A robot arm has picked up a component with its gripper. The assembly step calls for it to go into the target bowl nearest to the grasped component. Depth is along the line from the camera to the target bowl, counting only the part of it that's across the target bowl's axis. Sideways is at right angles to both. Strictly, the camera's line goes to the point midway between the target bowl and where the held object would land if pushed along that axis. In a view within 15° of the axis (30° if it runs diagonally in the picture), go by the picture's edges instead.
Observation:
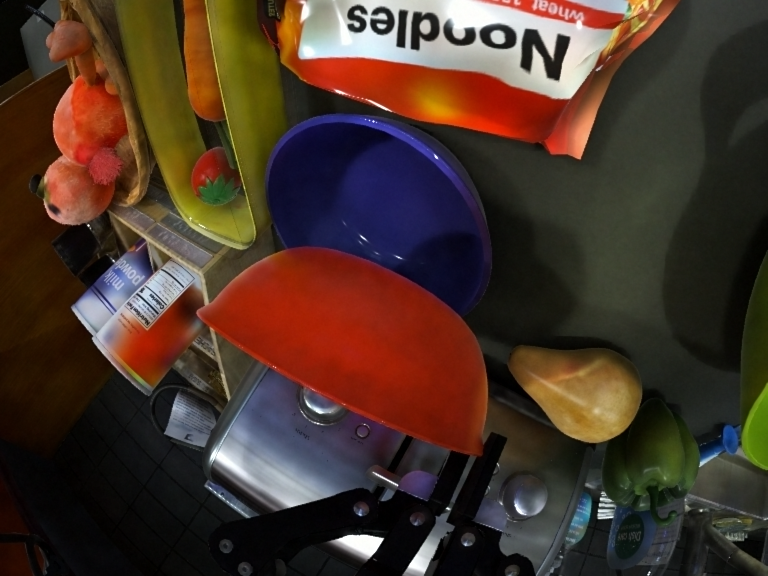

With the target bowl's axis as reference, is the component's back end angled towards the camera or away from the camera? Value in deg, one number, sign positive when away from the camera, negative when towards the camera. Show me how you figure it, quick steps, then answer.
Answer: If it were straight, the component would be seen about 56° from end-on
It's seen about 75° from end-on
Its back end leans 75 - 56 = 19° away from the camera, so its leading end points towards the camera
Answer: 19

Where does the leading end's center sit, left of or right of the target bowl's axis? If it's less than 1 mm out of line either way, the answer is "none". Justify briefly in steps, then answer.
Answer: Leading end at (382, 298), target bowl at (361, 240)
Gap along the axis ≈ 26.9 mm
Pushed straight in, it lands at (405, 263)
Its miss has a component of 48.6 px right
Scale that way ≈ 1.88 px/mm
Offset = 48.6 / 1.88 = 25.9 mm
Answer: right
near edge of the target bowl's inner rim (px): (420, 151)
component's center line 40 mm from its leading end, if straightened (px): (337, 364)
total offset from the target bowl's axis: 26.9 mm
